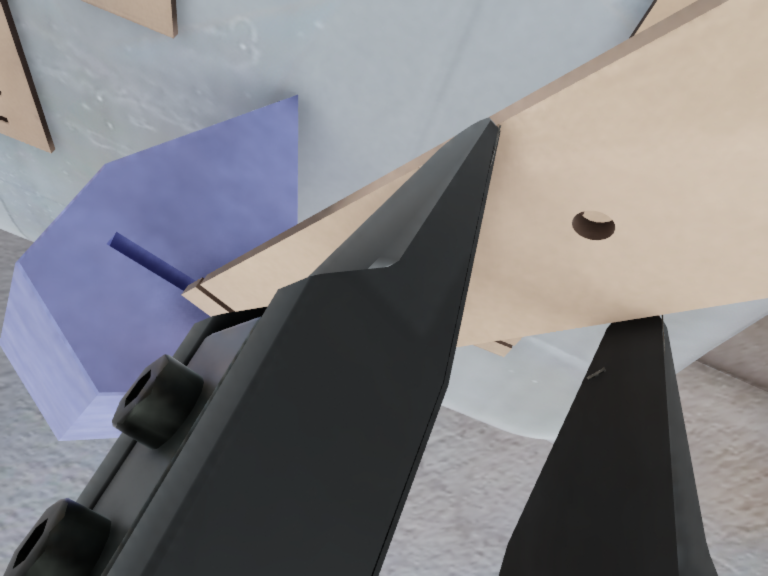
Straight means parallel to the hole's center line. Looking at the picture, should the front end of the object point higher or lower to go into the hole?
lower
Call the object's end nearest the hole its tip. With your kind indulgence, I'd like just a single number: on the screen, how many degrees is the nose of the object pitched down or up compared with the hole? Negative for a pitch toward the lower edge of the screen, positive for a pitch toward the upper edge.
+9°
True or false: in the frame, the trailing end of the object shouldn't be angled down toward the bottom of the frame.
True
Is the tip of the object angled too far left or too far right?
Too far left
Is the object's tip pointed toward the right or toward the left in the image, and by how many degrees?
Toward the left, 4°
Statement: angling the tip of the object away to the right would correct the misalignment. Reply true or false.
true
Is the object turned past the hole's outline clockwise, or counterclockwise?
clockwise
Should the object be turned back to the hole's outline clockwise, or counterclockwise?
counterclockwise
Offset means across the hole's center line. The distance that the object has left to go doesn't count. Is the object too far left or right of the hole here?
right
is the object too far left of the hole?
no
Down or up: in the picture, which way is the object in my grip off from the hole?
down
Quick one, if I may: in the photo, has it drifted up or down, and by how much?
Down, 13.2 mm
